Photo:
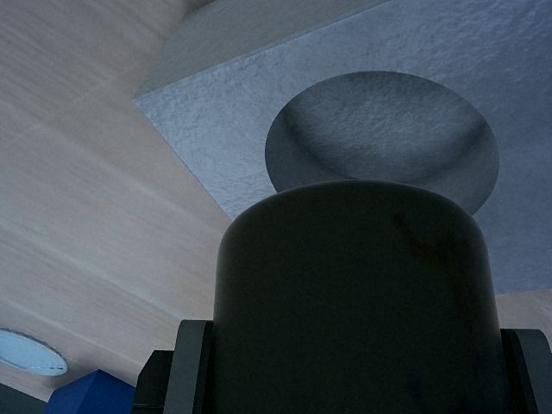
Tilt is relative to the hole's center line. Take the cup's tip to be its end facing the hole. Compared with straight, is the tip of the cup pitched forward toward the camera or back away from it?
The tip is pitched forward toward the camera.
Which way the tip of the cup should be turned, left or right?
It should be turned to the right.
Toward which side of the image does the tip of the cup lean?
Left
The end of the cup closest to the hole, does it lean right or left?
It leans left.
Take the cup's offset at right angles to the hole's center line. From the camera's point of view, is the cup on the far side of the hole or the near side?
The near side
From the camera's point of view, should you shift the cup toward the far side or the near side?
The far side
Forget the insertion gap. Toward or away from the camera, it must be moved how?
Away from the camera
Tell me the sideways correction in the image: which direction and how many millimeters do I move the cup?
Right, 5.1 mm
